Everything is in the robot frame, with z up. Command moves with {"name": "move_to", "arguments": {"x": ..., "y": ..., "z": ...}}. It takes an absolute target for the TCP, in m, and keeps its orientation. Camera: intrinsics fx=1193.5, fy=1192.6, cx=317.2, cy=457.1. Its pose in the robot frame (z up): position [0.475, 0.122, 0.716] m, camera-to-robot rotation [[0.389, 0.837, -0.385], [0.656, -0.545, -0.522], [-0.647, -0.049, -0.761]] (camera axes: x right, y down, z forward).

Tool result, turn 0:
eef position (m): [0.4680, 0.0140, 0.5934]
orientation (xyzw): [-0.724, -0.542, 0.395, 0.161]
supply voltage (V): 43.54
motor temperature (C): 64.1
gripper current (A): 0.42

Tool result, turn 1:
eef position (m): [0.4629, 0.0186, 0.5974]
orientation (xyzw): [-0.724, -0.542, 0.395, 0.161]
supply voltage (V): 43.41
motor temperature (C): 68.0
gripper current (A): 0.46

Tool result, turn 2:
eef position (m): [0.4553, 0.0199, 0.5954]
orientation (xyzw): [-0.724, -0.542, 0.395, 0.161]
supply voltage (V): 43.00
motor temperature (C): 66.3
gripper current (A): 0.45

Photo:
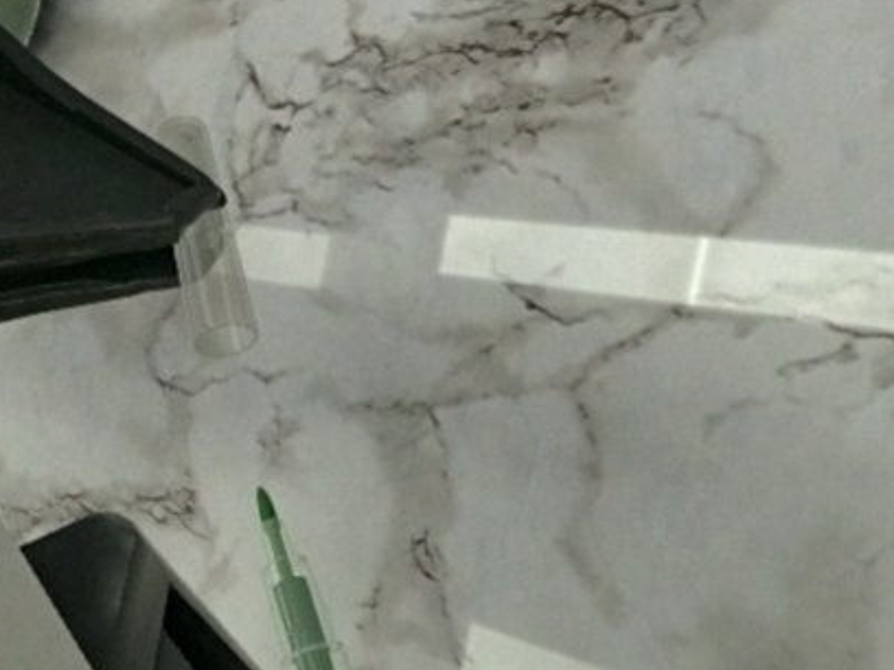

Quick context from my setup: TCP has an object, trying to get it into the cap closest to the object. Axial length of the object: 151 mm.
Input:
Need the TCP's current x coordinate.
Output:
0.4553 m
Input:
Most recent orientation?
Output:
[-0.724, -0.542, 0.395, 0.161]
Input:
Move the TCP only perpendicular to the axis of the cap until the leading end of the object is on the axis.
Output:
{"name": "move_to", "arguments": {"x": 0.4553, "y": 0.0242, "z": 0.6003}}
